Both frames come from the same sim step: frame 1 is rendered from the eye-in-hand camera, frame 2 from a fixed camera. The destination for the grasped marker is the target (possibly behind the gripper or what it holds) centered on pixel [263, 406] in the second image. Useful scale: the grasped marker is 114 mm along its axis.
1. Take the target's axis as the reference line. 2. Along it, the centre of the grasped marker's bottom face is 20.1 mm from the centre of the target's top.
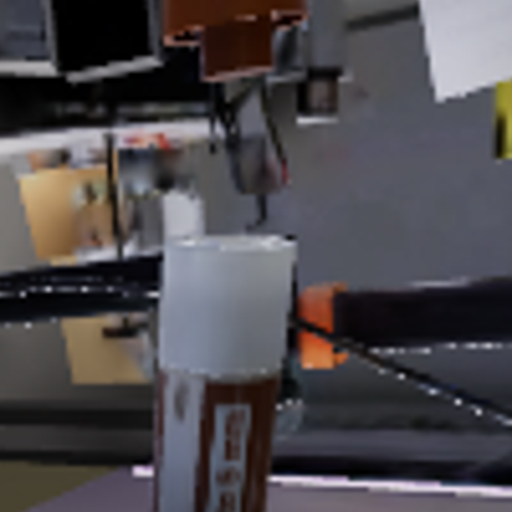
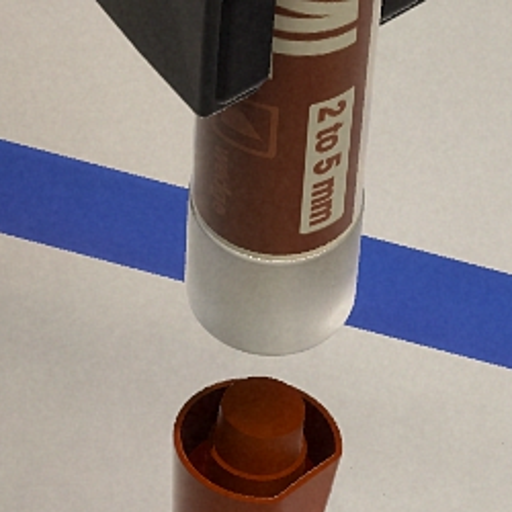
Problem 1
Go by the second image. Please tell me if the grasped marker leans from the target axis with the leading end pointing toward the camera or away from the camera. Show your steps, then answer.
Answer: If it were straight, the grasped marker would be seen about 46° from end-on
It's seen about 36° from end-on
Its rear end leans 46 - 36 = 10° toward the camera, so its leading end points away from the camera
Answer: away

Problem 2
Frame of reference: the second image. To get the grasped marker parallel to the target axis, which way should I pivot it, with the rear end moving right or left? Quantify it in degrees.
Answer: 3 degrees right

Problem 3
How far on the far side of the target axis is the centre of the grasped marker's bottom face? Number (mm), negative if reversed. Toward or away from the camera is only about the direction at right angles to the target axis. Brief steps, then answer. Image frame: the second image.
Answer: The second image: leading end at (270, 288), target at (263, 406)
The first image: leading end at (230, 240), target at (238, 74)
Let g be the gap along the axis, d the offset away from the second image's camera, and s the offset to the right in the second image
s ≈ -1.2 mm
In the second image it looks 12.3 mm out along the axis: 0.69 g + 0.72 d = 12.3
In the first image it looks 20.1 mm out along the axis: 1.0 g - 0.05 d + 0.07 s = 20.1
Solving: g = 20.1 mm, d = -2.2 mm
Answer: -2.2

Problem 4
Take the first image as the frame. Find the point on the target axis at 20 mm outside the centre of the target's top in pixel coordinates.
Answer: (249, 237)

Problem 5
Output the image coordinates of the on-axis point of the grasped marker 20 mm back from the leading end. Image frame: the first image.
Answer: (217, 386)

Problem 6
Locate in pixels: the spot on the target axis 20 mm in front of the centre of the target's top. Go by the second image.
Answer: (284, 275)

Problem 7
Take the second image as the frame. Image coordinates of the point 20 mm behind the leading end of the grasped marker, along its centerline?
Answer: (278, 170)

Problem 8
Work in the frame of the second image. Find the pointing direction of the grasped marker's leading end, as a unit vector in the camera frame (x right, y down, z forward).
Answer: [-0.07, 0.53, 0.84]

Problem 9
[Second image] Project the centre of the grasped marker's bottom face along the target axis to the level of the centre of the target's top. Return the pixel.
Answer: (249, 419)

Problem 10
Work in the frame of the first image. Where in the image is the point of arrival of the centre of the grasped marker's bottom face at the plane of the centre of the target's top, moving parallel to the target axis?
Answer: (218, 78)
